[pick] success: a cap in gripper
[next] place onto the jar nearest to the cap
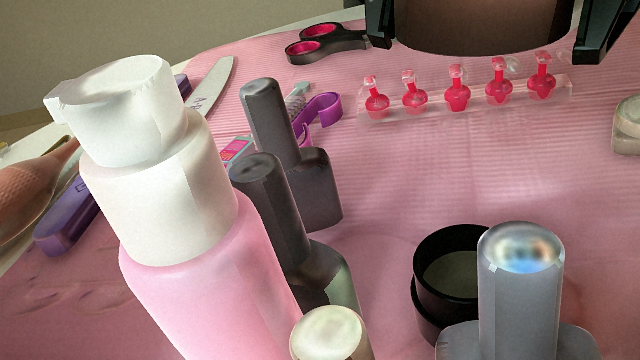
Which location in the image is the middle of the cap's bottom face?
(478, 29)

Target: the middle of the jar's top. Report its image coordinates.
(466, 259)

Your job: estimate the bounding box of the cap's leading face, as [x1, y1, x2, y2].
[395, 7, 570, 58]

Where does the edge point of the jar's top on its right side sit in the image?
(523, 258)

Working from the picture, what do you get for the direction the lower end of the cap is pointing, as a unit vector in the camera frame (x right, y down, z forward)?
[0.12, 0.84, 0.53]

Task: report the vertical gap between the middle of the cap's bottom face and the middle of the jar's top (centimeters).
7.15 cm

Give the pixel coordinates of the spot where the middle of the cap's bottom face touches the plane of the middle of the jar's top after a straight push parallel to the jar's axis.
(488, 253)

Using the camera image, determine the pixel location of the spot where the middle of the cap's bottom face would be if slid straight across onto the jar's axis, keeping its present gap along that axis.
(447, 38)

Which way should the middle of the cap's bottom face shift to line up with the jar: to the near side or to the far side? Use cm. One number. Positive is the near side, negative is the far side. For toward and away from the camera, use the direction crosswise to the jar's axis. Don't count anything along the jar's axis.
0.24

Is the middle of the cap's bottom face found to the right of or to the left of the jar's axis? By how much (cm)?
right, 0.67 cm

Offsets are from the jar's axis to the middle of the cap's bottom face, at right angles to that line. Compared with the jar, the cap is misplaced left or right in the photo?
Right

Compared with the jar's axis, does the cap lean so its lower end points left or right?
left

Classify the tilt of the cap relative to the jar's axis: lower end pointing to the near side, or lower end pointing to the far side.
near side

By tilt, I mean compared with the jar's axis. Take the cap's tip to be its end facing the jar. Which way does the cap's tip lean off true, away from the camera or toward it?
Toward
